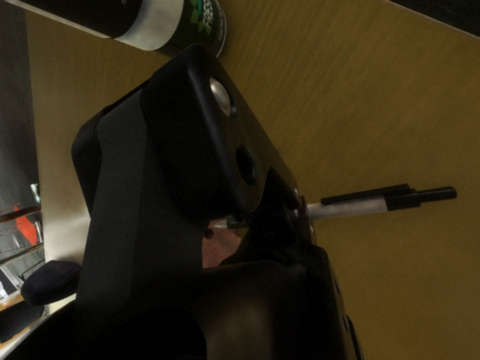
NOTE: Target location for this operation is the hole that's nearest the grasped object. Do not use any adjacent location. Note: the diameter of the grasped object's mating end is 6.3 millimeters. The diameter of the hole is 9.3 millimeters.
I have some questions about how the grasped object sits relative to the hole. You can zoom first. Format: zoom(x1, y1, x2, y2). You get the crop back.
zoom(150, 170, 250, 270)
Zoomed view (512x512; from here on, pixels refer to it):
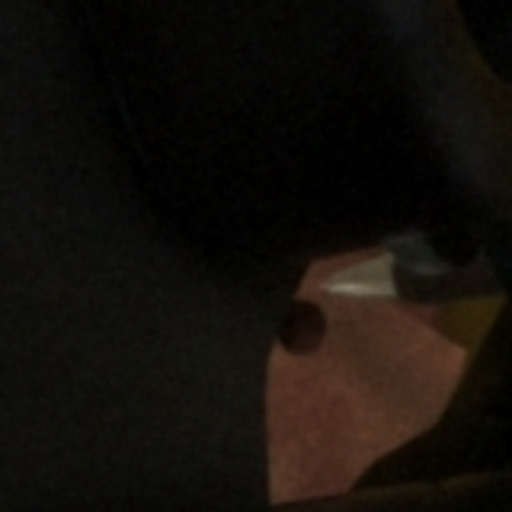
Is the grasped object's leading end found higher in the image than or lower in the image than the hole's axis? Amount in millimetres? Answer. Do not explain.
Higher, 6 mm
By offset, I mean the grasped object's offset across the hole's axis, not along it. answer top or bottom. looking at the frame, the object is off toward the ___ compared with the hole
top
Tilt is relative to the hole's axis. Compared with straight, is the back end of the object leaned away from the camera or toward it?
Away from the camera
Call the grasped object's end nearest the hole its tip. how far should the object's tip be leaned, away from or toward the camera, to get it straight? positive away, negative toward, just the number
+18°
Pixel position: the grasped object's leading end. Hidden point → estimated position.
[322, 286]
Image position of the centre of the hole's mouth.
[301, 327]
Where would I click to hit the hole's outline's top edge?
[298, 299]
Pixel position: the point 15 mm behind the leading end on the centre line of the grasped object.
[391, 276]
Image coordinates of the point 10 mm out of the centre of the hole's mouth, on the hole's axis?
[328, 324]
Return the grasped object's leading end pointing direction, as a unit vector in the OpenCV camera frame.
[-0.80, 0.24, 0.55]
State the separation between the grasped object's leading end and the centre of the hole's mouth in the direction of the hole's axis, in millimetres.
9 mm
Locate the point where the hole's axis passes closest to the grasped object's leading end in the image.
[325, 324]
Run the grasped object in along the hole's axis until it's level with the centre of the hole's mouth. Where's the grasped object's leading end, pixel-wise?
[299, 291]
